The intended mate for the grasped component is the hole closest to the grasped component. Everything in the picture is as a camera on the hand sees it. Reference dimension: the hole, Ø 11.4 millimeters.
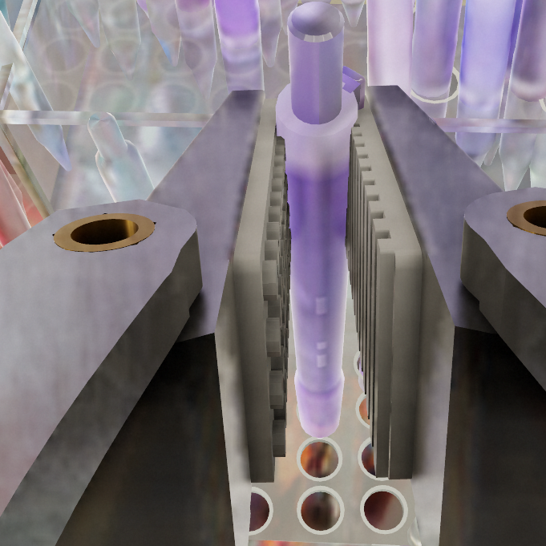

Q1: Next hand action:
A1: It's lined up and straight, so slide it straight in.
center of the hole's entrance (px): [319, 458]
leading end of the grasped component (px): [319, 436]
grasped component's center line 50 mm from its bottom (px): [319, 368]
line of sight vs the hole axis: 14.3°
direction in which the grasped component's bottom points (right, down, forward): [0.03, 0.48, 0.88]
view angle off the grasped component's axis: 17.0°
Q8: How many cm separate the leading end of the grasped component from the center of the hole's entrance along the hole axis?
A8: Hard to tell when looking along the axis: about 0.70 to 3.10 cm. A look from the side would help.
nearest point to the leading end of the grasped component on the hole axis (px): [319, 442]
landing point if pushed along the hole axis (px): [319, 453]
